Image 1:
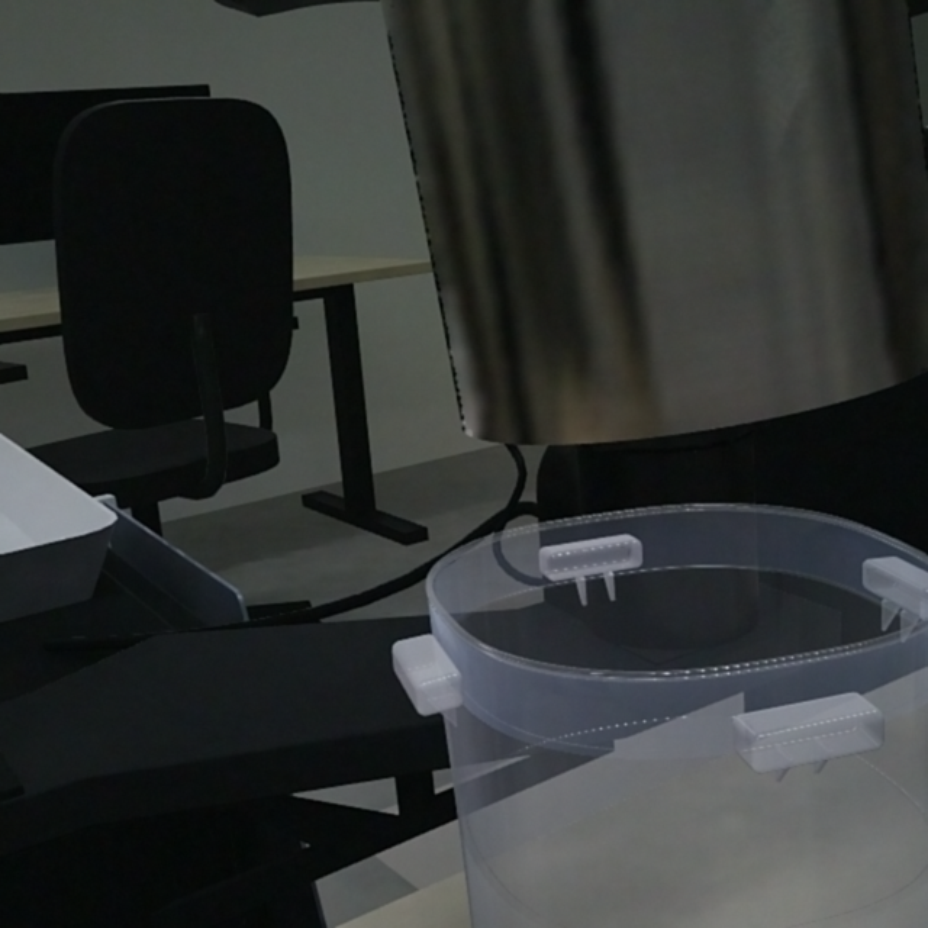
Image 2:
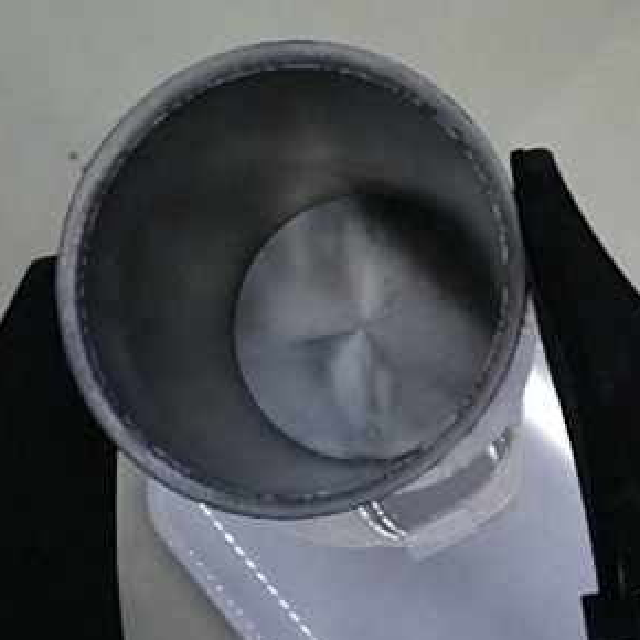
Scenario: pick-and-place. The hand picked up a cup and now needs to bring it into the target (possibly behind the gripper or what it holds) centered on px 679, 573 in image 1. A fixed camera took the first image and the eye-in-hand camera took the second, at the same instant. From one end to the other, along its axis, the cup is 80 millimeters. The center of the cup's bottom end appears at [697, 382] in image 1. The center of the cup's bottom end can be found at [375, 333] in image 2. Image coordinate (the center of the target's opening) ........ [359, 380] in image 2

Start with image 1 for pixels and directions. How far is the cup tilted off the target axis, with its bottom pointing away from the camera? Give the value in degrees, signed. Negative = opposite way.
-1
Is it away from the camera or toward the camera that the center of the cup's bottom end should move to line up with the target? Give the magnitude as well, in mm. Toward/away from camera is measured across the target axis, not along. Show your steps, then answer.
Image 1: bottom at [697, 382], target at [679, 573]
Image 2: bottom at [375, 333], target at [359, 380]
Let g be the gap along the axis, d the offset away from image 1's camera, and s the offset to the right in image 1
s ≈ 3.9 mm
In image 1 it looks 27.4 mm out along the axis: 0.95 g + 0.32 d = 27.4
In image 2 it looks 9.4 mm across the axis (right is positive): -0.76 d + 0.65 s = 9.4
Solving: g = 31.9 mm, d = -9.0 mm
Answer: away, 9.0 mm
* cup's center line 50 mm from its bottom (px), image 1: [641, 27]
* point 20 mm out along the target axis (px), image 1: [673, 449]
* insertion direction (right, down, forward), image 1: [0.08, 0.97, 0.23]
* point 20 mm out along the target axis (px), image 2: [344, 364]
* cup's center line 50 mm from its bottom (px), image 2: [326, 303]
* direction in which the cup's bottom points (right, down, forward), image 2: [0.14, 0.07, 0.99]
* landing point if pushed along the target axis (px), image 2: [395, 362]
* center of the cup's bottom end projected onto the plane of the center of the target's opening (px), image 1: [705, 591]
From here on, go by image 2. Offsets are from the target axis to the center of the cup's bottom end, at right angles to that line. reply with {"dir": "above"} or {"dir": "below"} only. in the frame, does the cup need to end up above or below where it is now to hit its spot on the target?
{"dir": "below"}
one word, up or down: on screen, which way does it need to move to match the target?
down
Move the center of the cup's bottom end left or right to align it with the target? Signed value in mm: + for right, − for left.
-8.8
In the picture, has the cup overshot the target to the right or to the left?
It has overshot to the right.
